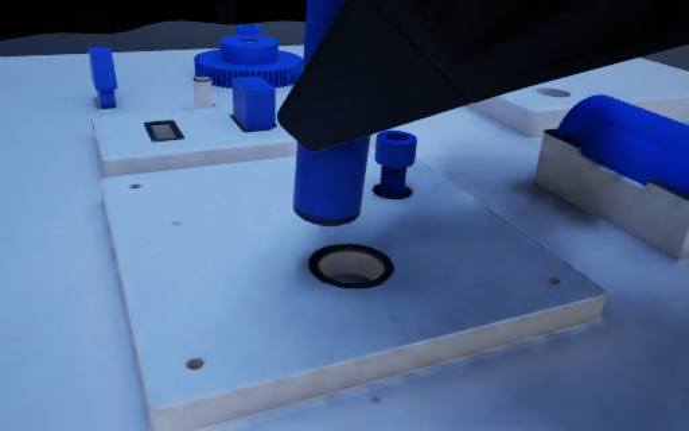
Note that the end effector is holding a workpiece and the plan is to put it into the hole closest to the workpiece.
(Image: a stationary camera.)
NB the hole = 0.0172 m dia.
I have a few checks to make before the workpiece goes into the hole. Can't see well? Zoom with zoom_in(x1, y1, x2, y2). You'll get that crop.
zoom_in(220, 90, 440, 310)
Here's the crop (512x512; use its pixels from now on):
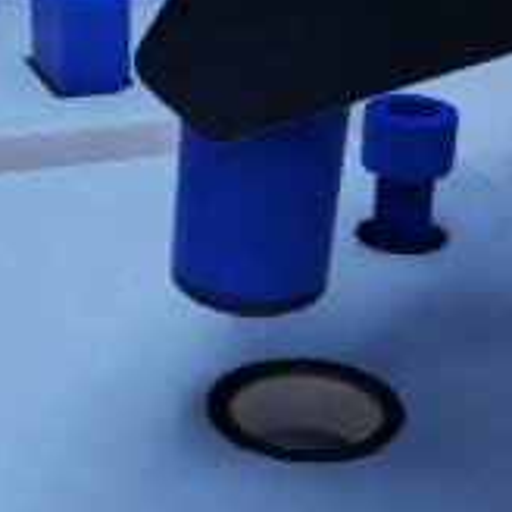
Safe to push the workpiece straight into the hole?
Not yet. Tilt the workpiece's upper end 3 degrees left and 4 degrees to the far side, pivoting on its lower end. Shift the workpiece 7 mm right and 4 mm to the far side. Then guide it straight in.
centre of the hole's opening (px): (306, 407)
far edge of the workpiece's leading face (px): (252, 241)
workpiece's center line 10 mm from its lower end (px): (257, 191)
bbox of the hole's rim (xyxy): [229, 369, 383, 450]
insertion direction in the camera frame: [-0.05, 0.89, 0.45]
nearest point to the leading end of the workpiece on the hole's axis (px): (315, 265)
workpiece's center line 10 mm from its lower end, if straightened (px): (252, 187)
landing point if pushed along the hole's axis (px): (243, 423)
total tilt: 5 degrees
